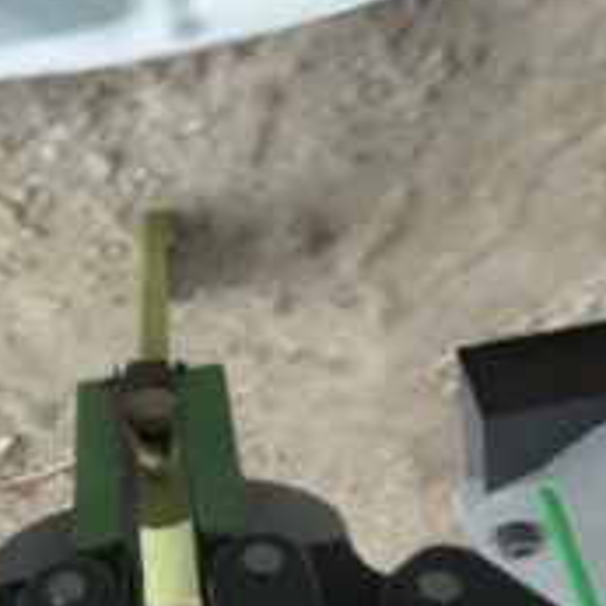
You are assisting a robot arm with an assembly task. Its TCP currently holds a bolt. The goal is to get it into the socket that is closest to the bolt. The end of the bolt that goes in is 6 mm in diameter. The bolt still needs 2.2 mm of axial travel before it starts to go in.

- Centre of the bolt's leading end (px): (154, 450)
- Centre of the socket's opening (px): (154, 458)
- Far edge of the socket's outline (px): (153, 435)
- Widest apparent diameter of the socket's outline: 49 px
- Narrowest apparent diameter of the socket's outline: 47 px
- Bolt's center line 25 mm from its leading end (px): (149, 388)
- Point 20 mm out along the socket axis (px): (151, 401)
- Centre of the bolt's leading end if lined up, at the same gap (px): (153, 452)
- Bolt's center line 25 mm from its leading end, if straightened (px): (150, 375)
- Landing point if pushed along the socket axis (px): (154, 456)

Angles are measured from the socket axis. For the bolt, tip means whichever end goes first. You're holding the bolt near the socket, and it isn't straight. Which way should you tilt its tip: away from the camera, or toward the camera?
toward

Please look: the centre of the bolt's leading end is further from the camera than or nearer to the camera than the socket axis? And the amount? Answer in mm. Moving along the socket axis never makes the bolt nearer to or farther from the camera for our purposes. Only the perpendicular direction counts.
Further, 0.4 mm
